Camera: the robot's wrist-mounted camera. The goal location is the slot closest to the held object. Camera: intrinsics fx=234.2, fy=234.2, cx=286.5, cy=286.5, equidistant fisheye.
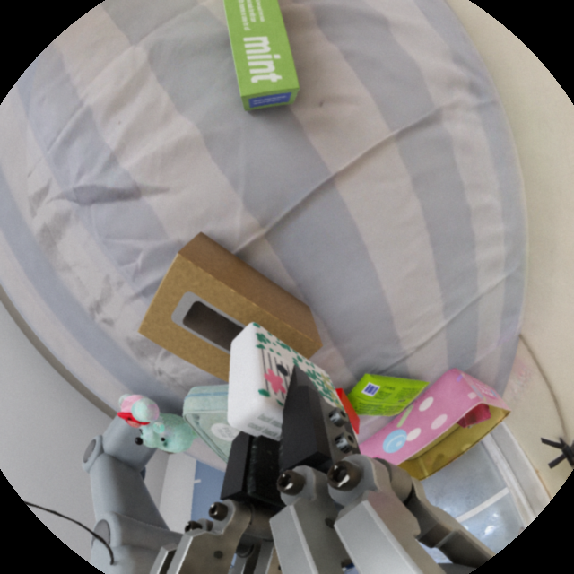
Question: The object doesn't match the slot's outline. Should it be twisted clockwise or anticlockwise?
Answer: anticlockwise
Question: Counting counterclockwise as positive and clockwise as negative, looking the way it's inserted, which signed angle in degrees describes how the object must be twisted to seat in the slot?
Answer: 5.7°
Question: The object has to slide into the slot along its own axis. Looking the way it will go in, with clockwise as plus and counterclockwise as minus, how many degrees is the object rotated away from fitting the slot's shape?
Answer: +5.7°
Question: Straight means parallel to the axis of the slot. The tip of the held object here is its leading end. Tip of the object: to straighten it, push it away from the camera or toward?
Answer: Toward
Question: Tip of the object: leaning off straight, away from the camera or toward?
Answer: Away
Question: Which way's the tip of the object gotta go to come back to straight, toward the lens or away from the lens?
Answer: Toward
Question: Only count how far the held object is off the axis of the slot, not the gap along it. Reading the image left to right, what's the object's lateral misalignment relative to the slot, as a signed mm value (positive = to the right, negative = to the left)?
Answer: +29.6 mm
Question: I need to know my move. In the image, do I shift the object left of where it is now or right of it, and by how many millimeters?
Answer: Left of it, 29.6 mm
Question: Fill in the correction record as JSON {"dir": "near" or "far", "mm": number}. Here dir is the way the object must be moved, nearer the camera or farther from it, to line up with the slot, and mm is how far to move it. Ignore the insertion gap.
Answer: {"dir": "far", "mm": 3.0}
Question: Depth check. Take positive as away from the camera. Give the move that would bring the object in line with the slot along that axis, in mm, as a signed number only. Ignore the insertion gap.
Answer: +3.0
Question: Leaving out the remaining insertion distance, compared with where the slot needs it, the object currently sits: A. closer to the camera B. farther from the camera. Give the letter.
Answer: A
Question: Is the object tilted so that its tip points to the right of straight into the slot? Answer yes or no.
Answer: no
